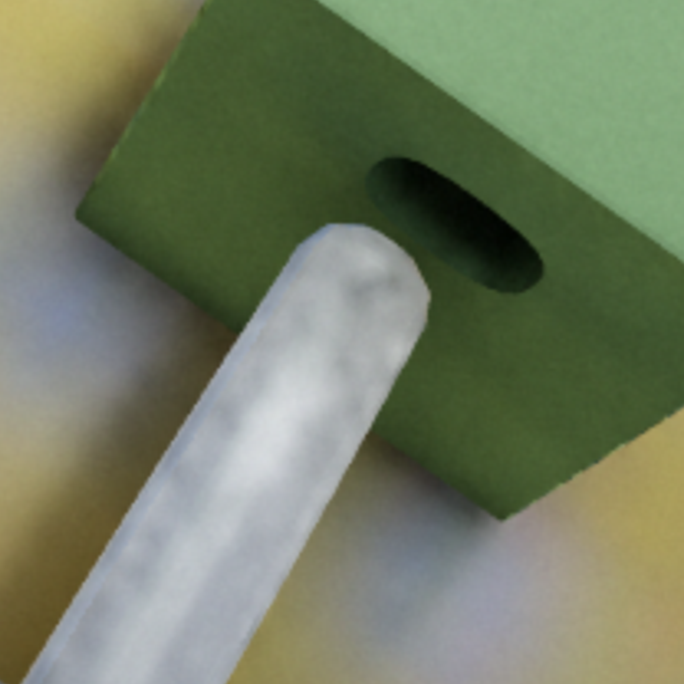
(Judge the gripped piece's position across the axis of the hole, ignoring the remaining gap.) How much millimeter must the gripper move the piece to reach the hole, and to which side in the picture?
4.4 mm to the right
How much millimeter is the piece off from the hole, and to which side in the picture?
4.4 mm to the left
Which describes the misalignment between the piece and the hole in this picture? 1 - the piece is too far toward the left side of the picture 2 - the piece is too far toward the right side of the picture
1
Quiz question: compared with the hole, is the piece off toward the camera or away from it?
Away from it
